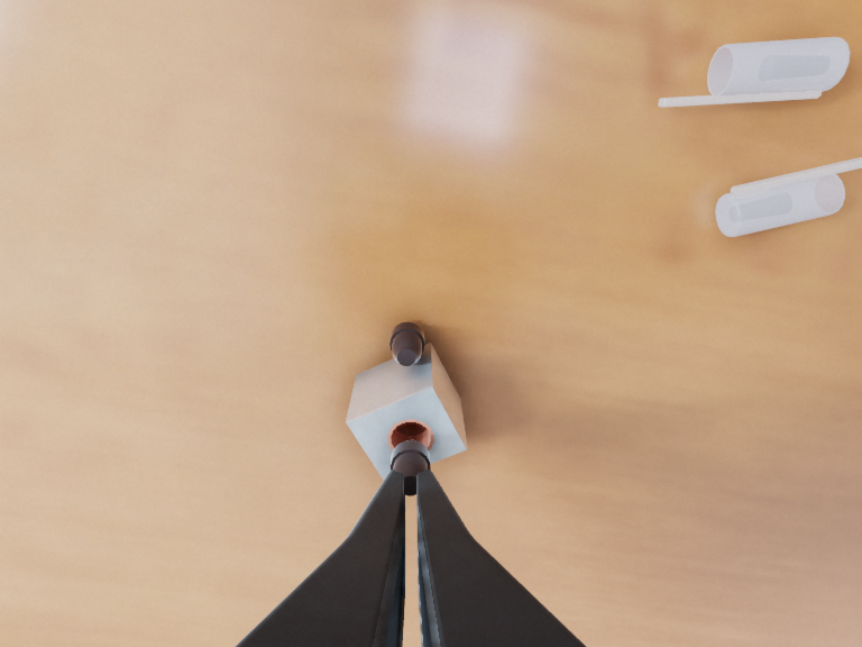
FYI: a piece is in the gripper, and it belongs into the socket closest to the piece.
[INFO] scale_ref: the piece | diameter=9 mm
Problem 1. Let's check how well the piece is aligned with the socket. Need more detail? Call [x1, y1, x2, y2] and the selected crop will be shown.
[350, 390, 490, 530]
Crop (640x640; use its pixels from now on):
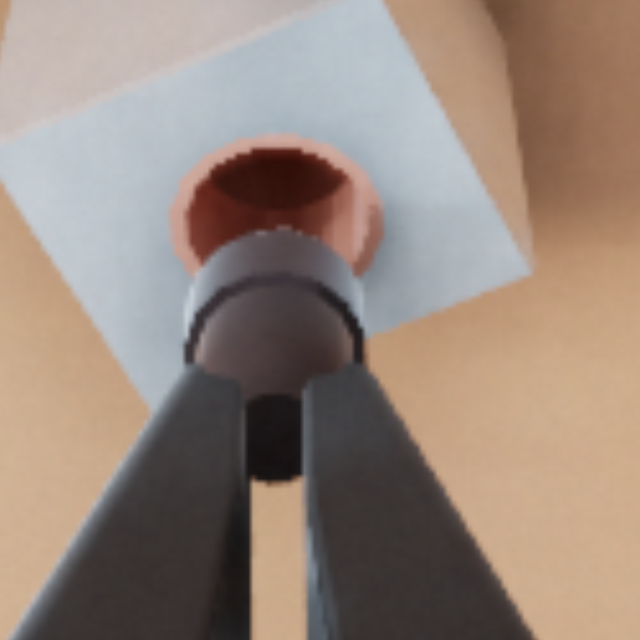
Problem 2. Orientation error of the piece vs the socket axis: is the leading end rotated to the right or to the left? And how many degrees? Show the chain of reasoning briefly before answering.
Leading end at x=276, y=298
10 mm back along its center line: x=274, y=404
If it were straight, that would be at x=273, y=432
The difference has a component of 0.9 px to the right
At about 20.87 px/mm, that's 0.9 / 20.87 = 0.0 mm
Its tail end leans asin(0.0 / 10) = 0° that way
Answer: 0°
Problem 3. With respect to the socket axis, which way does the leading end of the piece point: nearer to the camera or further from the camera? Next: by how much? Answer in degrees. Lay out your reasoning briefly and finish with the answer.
If it were straight, the piece would be seen about 39° from end-on
It's seen about 29° from end-on
Its tail end leans 39 - 29 = 10° nearer to the camera, so its leading end points further from the camera
Answer: Further, 10°
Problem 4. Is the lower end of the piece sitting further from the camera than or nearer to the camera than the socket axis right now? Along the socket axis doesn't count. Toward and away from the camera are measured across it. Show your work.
Leading end at x=276, y=298, socket at x=276, y=224
Gap along the axis ≈ 4.2 mm
Pushed straight in, it lands at x=277, y=248
Its miss has a component of 24.7 px further from the camera
Scale that way ≈ 15.3 px/mm
Offset = 24.7 / 15.3 = 1.6 mm
Answer: Further
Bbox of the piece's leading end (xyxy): [188, 218, 363, 377]
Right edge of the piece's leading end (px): x=364, y=299
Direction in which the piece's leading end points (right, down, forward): [-0.03, -0.25, 0.97]
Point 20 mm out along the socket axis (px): x=270, y=494
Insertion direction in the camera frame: [-0.02, -0.40, 0.92]
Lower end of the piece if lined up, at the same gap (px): x=275, y=273
